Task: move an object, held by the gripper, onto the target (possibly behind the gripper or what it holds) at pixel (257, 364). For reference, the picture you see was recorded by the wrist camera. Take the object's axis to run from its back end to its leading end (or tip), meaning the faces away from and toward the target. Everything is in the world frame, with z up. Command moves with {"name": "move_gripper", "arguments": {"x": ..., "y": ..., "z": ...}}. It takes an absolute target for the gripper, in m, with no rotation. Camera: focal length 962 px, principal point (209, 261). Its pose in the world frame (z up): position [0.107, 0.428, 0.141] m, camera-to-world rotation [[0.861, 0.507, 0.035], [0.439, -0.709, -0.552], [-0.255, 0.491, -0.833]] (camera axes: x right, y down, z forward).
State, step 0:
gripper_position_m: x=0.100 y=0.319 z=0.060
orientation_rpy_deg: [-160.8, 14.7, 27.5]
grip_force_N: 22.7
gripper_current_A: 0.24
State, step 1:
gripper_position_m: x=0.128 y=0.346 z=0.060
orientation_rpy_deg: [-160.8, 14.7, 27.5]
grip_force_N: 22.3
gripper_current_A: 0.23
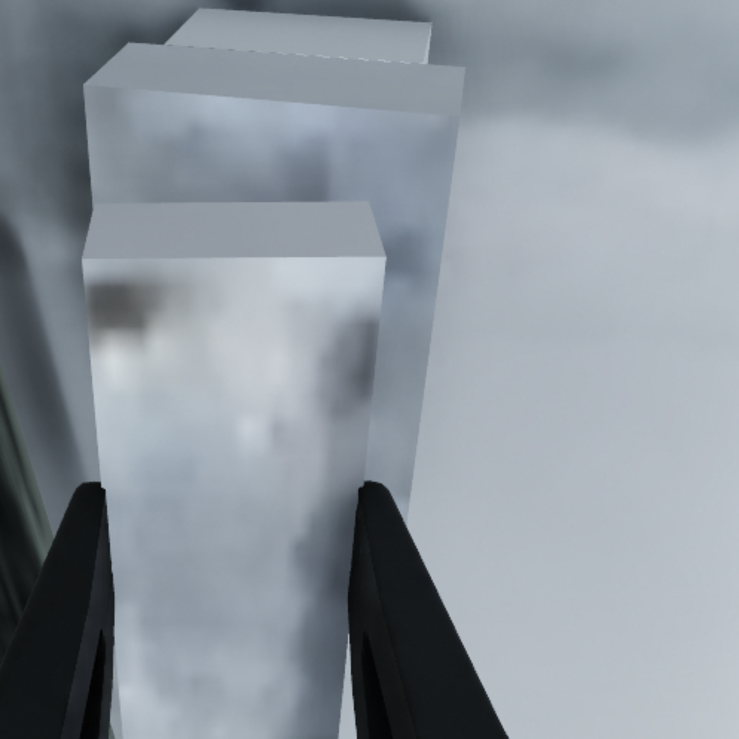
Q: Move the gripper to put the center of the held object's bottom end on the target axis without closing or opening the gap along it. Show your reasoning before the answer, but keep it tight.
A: Now at x=0.128 y=0.346 z=0.060
Move by x=-0.003 y=0.005 z=0.000
x: 0.128 - 0.003 = 0.125
y: 0.346 + 0.005 = 0.351
z: 0.060 + 0.000 = 0.060
Final answer: {"name": "move_gripper", "arguments": {"x": 0.125, "y": 0.351, "z": 0.060}}
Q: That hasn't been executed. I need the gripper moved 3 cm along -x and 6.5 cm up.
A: {"name": "move_gripper", "arguments": {"x": 0.098, "y": 0.346, "z": 0.125}}
